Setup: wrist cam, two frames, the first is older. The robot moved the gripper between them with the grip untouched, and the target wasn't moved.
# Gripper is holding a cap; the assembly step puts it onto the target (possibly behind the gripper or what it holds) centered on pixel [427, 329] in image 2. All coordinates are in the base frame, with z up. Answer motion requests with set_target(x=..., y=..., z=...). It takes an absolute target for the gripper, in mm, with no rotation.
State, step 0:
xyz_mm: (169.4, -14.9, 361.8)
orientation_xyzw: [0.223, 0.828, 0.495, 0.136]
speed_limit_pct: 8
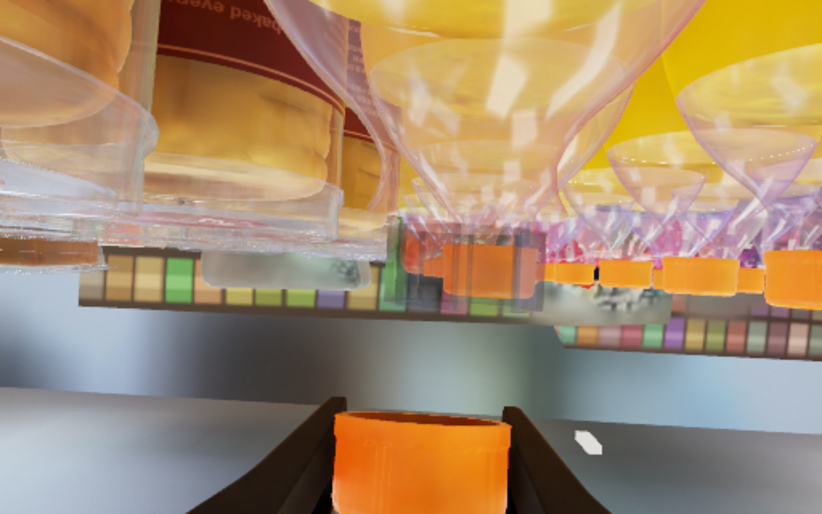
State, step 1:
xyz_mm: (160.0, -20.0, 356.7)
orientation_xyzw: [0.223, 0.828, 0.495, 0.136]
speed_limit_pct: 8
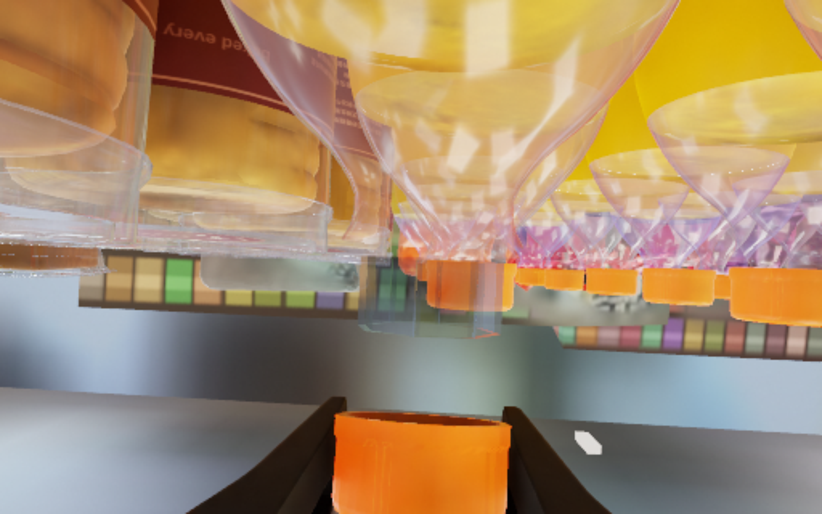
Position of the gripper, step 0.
(169.4, -14.9, 361.8)
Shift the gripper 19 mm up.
set_target(x=160.0, y=-20.0, z=375.7)
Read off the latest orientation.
[0.223, 0.828, 0.495, 0.136]
